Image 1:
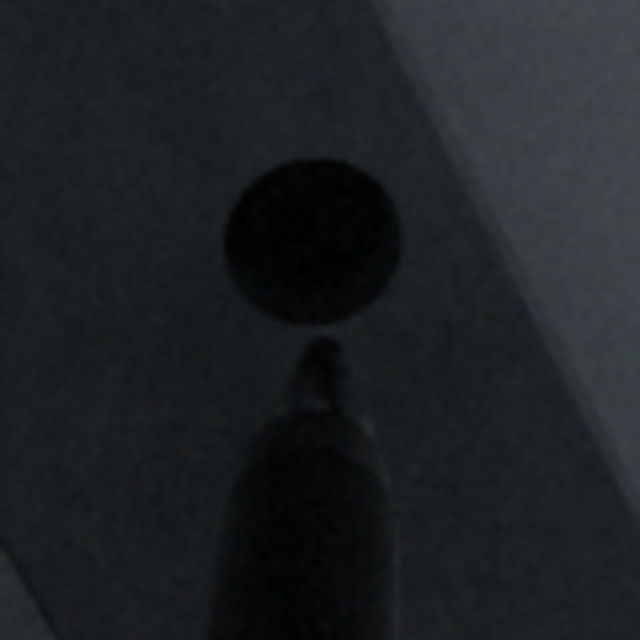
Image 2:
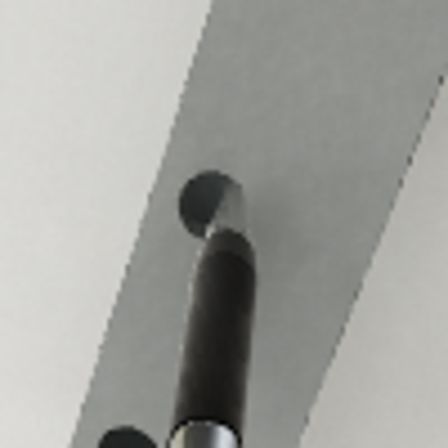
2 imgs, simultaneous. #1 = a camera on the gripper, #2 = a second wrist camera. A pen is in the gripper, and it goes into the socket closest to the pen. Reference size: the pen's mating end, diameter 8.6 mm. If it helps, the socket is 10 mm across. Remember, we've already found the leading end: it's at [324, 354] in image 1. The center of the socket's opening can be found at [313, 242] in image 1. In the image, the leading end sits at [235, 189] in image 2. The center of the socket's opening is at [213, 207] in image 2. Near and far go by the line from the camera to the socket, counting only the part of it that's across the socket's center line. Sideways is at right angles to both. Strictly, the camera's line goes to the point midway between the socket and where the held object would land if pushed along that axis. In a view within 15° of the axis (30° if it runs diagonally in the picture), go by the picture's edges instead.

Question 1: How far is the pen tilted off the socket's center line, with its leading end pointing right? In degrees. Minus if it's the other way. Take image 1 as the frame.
+6

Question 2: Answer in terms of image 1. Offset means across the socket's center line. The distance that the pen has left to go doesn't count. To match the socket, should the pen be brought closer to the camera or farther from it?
Closer

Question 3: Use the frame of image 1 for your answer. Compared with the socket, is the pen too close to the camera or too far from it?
Too far

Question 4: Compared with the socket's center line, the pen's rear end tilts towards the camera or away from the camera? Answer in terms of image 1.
towards
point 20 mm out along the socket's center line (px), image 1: [359, 386]
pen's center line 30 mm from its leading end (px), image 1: [306, 549]
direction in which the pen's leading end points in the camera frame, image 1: [0.09, -0.19, 0.98]
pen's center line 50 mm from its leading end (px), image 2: [214, 369]
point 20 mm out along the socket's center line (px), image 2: [198, 247]
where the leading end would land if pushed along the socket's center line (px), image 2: [237, 181]
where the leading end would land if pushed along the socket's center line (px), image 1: [316, 327]

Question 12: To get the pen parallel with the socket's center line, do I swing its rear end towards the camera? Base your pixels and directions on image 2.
yes

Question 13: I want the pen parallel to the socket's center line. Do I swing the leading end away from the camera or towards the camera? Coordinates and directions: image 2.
away

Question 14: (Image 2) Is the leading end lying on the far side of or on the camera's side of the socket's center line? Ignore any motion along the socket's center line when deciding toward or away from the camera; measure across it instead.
camera's side
